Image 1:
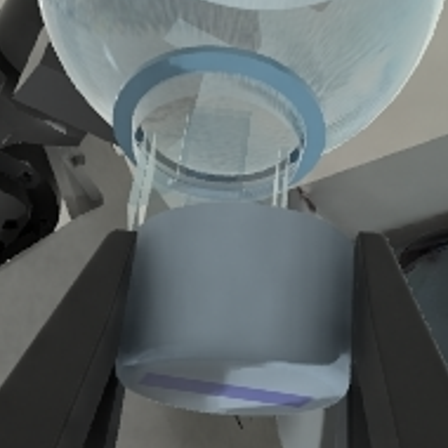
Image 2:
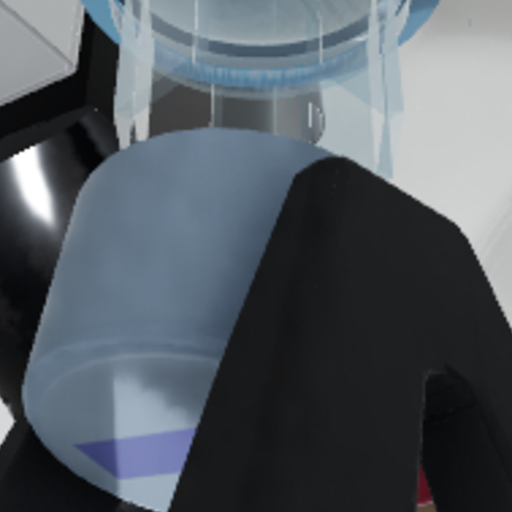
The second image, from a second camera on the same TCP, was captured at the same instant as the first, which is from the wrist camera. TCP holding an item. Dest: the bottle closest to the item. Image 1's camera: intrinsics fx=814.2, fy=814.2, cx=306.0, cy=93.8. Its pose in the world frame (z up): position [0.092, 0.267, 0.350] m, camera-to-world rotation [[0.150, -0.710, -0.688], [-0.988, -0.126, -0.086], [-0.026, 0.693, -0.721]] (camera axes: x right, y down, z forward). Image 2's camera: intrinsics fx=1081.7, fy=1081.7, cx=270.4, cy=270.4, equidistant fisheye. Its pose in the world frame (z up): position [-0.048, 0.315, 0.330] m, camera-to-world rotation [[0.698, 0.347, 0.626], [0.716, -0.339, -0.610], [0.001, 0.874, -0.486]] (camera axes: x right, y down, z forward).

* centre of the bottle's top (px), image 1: (205,232)
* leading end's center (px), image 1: (245,252)
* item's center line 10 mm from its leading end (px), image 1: (238,328)
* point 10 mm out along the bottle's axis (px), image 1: (196,295)
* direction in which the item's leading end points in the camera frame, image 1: [0.04, -0.83, 0.56]
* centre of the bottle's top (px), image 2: (258,146)
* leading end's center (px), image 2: (249,257)
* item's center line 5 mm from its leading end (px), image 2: (239,309)
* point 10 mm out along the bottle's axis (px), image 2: (258,261)
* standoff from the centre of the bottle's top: 5.7 mm
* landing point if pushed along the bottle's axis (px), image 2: (250,196)
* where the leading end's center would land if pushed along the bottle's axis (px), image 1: (248,216)

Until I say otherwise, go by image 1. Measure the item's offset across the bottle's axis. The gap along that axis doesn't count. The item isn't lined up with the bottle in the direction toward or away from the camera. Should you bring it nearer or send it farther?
Farther

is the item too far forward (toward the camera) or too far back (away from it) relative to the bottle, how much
too far forward, 4.5 mm

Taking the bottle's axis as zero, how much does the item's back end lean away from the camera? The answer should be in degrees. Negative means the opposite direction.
12

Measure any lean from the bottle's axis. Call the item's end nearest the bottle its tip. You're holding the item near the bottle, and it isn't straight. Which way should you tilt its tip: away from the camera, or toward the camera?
away

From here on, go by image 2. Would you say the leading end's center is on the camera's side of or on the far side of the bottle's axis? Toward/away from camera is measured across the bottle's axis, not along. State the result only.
far side
